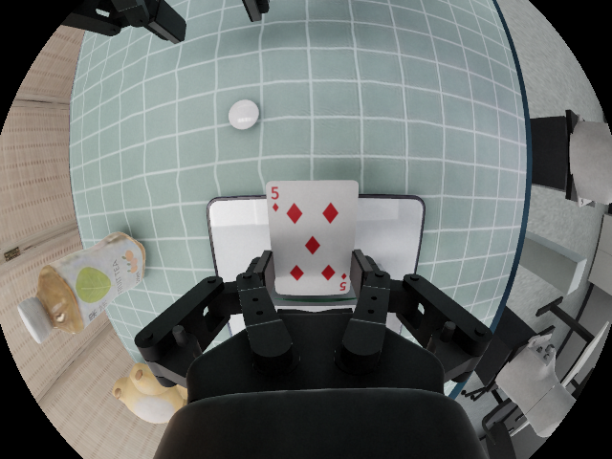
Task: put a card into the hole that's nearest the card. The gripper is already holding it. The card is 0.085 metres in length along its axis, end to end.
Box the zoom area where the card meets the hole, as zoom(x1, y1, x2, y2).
zoom(190, 160, 400, 370)
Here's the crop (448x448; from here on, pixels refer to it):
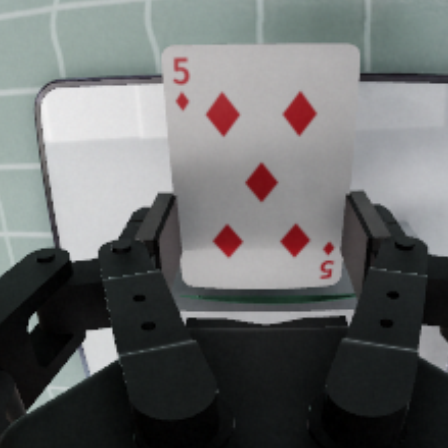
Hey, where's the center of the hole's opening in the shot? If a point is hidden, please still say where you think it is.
(280, 300)
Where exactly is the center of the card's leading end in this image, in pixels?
(261, 287)
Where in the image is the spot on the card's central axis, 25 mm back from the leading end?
(261, 229)
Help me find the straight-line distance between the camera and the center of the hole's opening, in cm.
16.9 cm
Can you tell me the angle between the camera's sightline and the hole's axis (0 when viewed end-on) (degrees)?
56
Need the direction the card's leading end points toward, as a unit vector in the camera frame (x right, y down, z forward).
[0.01, 0.91, 0.40]
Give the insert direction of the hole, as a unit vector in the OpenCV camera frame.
[0.01, 0.96, 0.28]
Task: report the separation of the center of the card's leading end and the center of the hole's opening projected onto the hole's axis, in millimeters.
4.1
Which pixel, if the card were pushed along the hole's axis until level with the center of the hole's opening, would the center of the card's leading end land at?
(261, 296)
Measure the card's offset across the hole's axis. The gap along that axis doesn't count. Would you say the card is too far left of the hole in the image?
Yes
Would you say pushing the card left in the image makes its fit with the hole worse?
Yes
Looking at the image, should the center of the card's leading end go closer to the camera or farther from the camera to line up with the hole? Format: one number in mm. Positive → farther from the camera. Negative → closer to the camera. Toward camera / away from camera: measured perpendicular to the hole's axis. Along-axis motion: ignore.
-1.9
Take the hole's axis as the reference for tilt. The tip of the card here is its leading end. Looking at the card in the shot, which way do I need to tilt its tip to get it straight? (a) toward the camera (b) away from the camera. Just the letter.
a
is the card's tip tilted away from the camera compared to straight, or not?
yes
